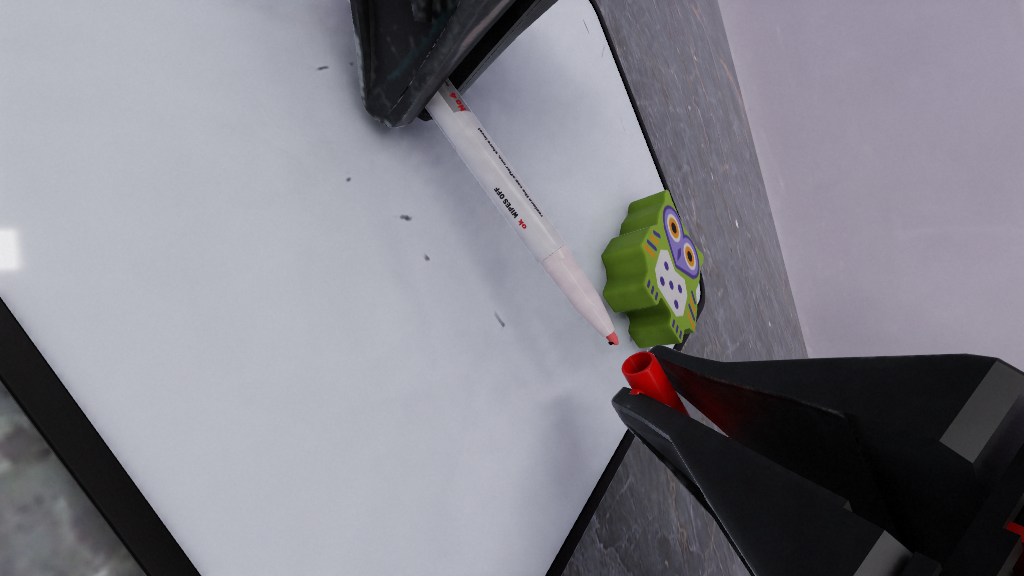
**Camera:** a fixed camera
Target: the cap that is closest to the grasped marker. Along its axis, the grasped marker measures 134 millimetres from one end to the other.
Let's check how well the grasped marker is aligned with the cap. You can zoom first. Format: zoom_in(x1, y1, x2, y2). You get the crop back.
zoom_in(520, 260, 670, 410)
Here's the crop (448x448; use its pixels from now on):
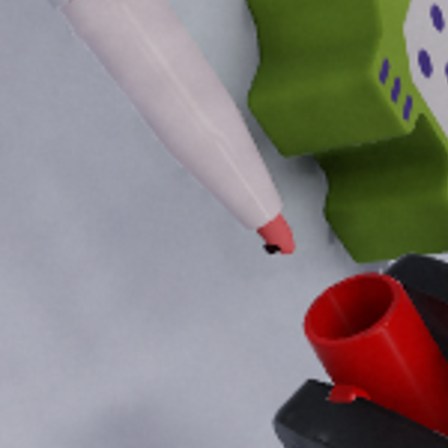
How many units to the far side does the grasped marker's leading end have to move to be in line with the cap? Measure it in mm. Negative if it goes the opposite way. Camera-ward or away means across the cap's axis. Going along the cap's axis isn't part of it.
-1.4
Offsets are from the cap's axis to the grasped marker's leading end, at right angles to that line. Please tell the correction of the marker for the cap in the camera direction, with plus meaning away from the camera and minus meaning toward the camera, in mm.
-1.4 mm
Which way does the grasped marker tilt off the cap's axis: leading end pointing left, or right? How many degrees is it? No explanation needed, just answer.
Right, 5°
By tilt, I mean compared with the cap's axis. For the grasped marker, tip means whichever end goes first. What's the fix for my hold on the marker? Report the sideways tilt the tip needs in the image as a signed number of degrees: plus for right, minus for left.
-5°
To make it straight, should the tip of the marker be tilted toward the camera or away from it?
The tip should be tilted 16° away from the camera.
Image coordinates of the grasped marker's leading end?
(289, 253)
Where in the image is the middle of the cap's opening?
(351, 308)
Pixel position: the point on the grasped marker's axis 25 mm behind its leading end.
(140, 45)
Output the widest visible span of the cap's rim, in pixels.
91 px
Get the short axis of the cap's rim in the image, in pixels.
52 px
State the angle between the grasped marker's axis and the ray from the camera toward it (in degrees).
75°
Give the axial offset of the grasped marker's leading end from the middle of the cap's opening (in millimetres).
7.8 mm
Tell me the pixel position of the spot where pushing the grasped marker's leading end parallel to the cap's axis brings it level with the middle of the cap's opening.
(325, 312)
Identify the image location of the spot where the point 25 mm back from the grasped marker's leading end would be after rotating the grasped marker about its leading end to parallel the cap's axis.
(166, 49)
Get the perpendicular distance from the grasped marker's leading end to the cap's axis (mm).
2.8 mm
